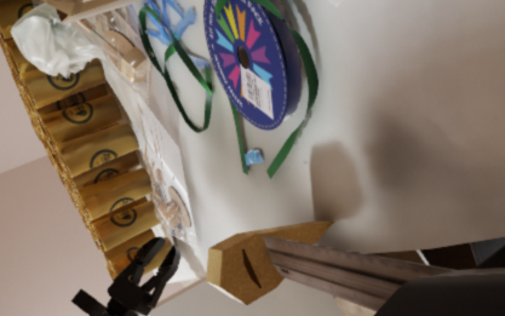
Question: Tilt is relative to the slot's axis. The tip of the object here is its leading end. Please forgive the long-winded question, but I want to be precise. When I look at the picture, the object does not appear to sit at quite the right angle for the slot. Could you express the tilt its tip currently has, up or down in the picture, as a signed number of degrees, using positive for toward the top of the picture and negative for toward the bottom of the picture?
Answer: +2°

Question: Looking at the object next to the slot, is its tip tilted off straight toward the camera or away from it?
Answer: Its tip is tilted off away from the camera.

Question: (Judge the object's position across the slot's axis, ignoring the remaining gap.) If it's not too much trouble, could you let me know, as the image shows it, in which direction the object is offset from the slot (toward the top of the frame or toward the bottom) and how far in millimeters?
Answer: Toward the top of the frame, 12.5 mm

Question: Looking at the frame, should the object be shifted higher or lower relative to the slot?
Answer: Lower

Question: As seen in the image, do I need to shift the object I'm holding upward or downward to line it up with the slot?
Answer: downward
